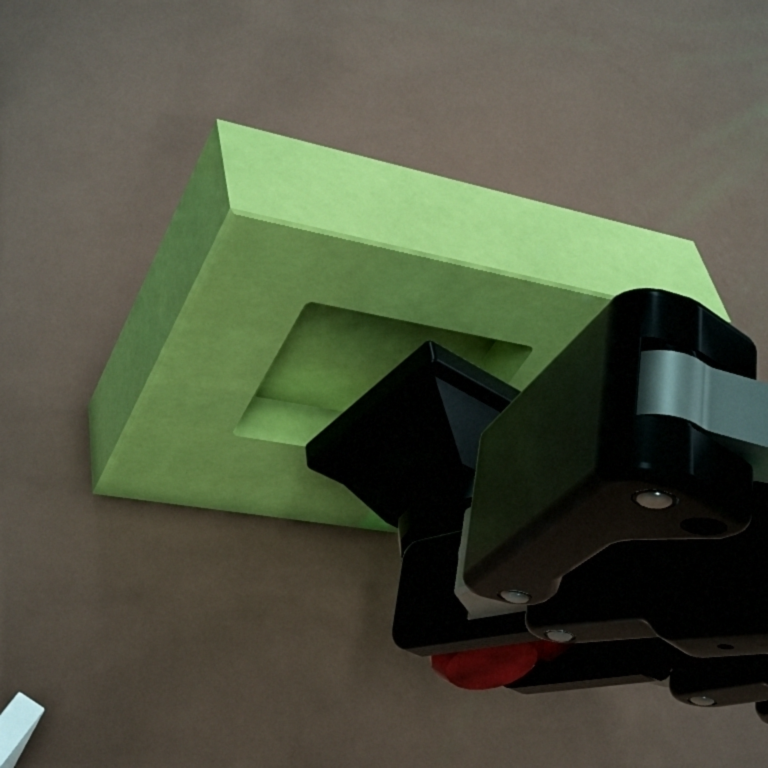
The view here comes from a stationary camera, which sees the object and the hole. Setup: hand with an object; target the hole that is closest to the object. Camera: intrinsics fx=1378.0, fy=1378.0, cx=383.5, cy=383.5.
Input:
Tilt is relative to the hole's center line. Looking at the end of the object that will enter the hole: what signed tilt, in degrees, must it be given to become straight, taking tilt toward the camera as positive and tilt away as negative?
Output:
3°
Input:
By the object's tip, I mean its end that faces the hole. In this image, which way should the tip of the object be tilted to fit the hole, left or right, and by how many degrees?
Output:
Left, 2 degrees
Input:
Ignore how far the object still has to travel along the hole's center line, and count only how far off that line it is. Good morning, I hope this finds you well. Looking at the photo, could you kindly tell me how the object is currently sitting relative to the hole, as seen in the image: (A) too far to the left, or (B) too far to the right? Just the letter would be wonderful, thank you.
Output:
B
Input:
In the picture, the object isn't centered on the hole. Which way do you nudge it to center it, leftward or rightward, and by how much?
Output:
Leftward, 12.2 mm
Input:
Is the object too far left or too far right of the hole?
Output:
right
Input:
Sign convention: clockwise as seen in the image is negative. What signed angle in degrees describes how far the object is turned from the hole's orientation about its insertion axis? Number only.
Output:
-17
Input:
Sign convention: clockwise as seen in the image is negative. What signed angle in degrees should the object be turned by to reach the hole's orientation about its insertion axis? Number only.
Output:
17
